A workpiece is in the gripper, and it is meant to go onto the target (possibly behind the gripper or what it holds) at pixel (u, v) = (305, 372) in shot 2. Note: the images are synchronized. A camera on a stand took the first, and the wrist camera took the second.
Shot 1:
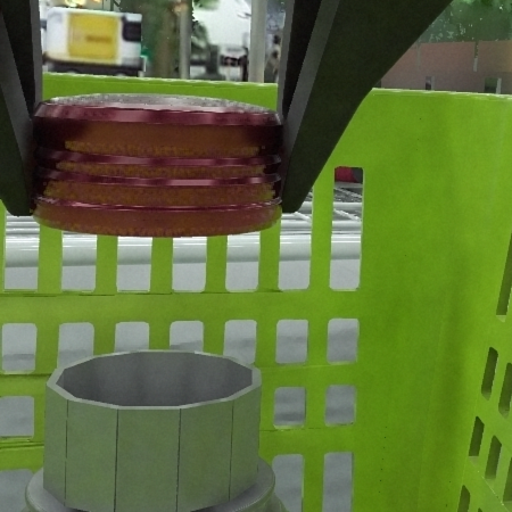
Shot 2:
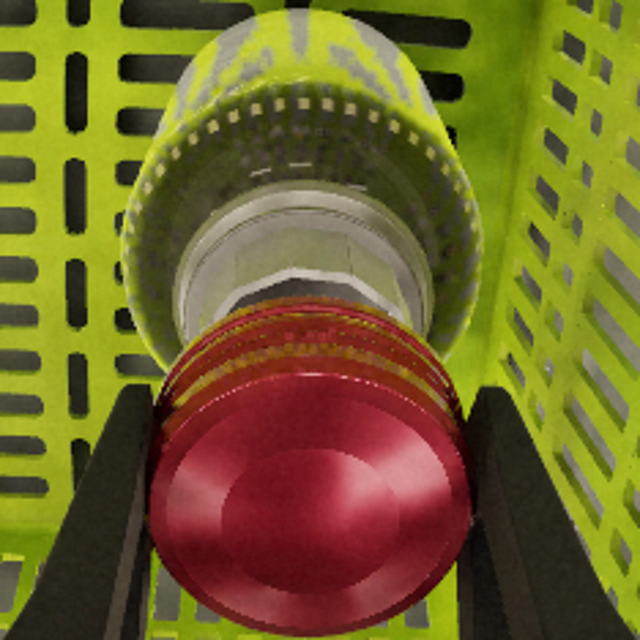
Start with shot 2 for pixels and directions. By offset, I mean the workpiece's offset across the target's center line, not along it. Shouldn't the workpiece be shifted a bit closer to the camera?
No
